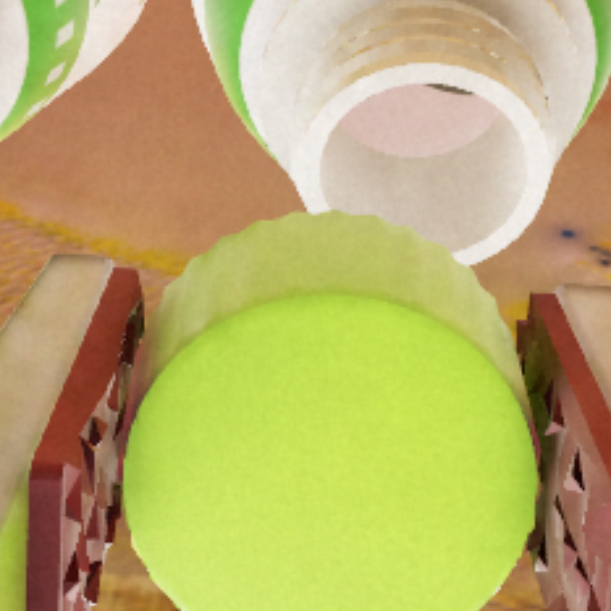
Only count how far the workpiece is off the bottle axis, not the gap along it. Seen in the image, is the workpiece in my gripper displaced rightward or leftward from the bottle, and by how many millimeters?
Leftward, 9.0 mm

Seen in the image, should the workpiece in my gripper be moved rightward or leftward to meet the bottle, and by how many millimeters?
Rightward, 9.0 mm

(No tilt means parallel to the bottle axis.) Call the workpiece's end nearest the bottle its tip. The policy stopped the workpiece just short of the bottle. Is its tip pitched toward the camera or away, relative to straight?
Its tip is pitched away from the camera.

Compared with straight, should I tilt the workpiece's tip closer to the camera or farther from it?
Closer to the camera.

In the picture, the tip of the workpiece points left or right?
left
